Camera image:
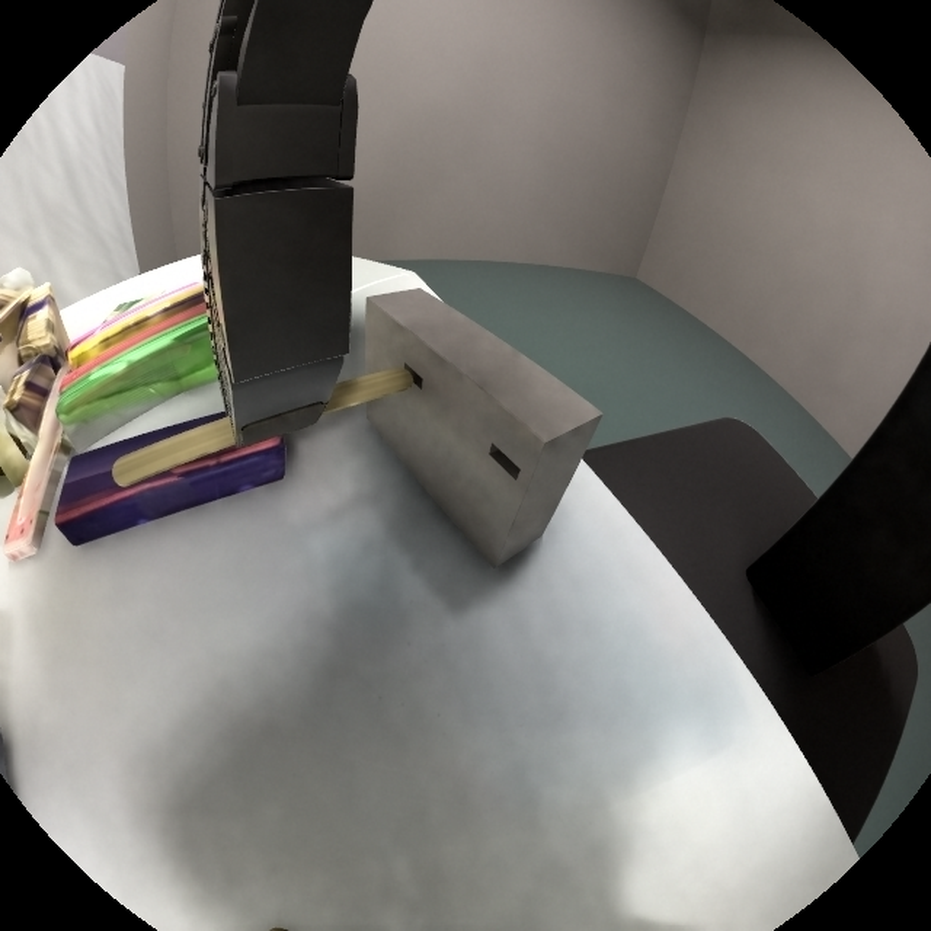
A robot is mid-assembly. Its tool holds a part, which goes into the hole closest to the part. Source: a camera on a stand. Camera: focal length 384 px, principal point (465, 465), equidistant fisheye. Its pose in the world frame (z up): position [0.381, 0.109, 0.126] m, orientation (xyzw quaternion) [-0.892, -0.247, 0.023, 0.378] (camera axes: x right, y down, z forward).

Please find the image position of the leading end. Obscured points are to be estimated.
(411, 376)

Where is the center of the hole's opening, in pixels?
(412, 375)

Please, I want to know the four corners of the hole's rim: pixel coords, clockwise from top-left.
(404, 362), (422, 378), (421, 390), (403, 373)

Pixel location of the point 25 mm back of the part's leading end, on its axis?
(350, 392)

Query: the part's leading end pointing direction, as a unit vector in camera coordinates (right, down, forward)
[0.78, -0.33, 0.54]

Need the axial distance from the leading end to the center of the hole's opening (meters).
0.001

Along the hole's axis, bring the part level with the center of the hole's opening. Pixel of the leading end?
(413, 375)

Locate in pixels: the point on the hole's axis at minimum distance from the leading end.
(410, 376)

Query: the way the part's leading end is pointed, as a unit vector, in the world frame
[0.42, 0.91, -0.04]

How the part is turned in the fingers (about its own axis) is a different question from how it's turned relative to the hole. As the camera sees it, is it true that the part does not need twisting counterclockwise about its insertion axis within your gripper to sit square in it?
No

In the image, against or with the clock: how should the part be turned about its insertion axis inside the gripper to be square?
against the clock

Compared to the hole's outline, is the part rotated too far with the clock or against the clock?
with

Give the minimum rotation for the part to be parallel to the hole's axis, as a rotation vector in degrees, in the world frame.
[2, -1, 0]

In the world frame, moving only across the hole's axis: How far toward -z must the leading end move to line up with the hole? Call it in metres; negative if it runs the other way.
0.000

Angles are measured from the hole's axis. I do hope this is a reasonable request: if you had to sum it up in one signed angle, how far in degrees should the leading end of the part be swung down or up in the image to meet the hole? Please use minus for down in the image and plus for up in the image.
+2°

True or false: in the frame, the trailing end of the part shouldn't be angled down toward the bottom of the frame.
False

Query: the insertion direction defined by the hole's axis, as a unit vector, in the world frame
[0.41, 0.91, 0.00]
